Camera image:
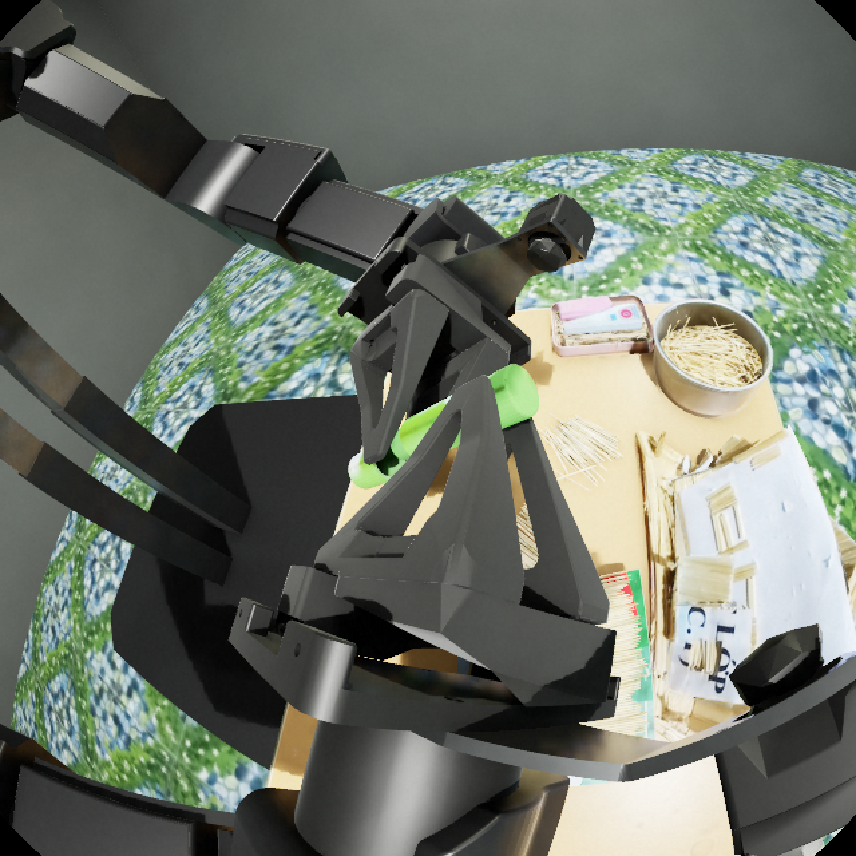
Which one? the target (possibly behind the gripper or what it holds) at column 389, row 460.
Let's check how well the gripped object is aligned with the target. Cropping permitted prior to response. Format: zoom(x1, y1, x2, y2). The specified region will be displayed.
zoom(310, 380, 450, 520)
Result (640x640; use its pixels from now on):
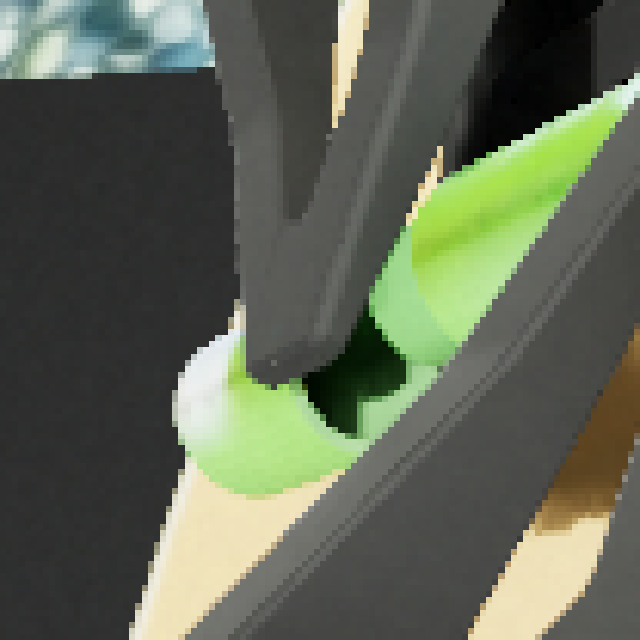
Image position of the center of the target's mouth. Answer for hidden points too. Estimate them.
(362, 365)
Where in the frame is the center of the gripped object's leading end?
(429, 296)
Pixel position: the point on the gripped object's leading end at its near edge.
(375, 320)
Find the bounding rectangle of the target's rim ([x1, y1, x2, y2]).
[294, 290, 427, 442]
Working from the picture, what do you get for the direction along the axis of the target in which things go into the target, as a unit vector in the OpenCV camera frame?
[-0.61, 0.31, 0.73]
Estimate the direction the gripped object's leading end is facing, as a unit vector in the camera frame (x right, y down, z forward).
[-0.63, 0.30, 0.72]
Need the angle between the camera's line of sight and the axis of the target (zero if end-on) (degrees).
36 degrees
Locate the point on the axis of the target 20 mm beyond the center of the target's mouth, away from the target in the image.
(475, 313)
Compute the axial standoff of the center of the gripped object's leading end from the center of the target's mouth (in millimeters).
12.1 mm
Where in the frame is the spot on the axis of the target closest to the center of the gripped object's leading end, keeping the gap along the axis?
(428, 335)
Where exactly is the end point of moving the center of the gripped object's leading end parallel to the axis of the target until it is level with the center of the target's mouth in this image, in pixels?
(363, 328)
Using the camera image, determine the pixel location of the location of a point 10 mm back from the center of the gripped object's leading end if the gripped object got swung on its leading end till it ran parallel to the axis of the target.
(489, 266)
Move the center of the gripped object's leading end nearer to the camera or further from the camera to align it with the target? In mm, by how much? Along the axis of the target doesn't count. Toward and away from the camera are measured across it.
Nearer, 2.2 mm
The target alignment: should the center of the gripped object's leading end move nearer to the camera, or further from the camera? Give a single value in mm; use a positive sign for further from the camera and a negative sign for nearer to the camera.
-2.2
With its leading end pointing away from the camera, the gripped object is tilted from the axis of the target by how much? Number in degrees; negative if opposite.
-1
